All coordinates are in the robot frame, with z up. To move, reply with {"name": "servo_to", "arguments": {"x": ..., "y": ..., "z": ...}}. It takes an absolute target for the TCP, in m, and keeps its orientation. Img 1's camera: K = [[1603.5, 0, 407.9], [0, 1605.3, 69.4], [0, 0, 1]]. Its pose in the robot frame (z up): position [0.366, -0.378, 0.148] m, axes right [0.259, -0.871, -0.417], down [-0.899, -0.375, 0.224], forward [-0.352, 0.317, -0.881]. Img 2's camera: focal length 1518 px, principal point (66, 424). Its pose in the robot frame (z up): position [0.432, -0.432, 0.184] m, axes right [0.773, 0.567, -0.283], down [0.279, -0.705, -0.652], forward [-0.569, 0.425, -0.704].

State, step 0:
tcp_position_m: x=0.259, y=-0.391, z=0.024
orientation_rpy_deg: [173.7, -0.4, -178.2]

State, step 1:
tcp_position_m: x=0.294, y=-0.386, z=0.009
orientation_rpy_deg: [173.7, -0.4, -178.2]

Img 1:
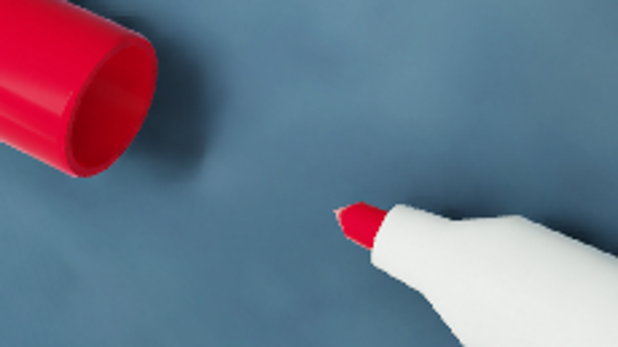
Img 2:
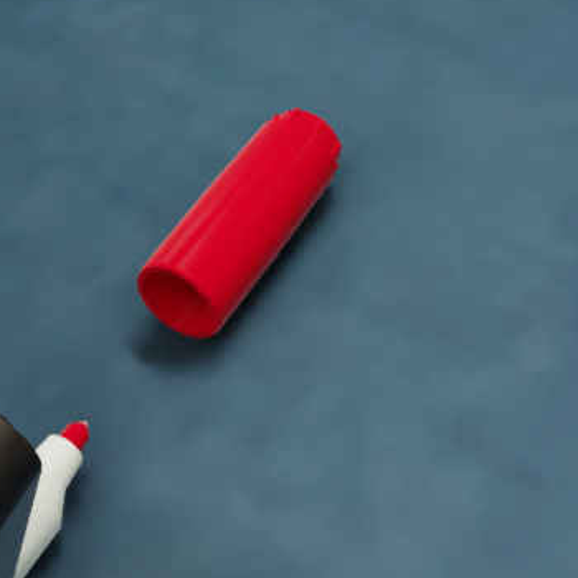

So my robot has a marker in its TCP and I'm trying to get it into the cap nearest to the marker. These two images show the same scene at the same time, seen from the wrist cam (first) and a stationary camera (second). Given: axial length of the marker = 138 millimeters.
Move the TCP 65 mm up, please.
{"name": "servo_to", "arguments": {"x": 0.294, "y": -0.386, "z": 0.074}}
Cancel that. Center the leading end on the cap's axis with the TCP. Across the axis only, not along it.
{"name": "servo_to", "arguments": {"x": 0.295, "y": -0.386, "z": 0.011}}
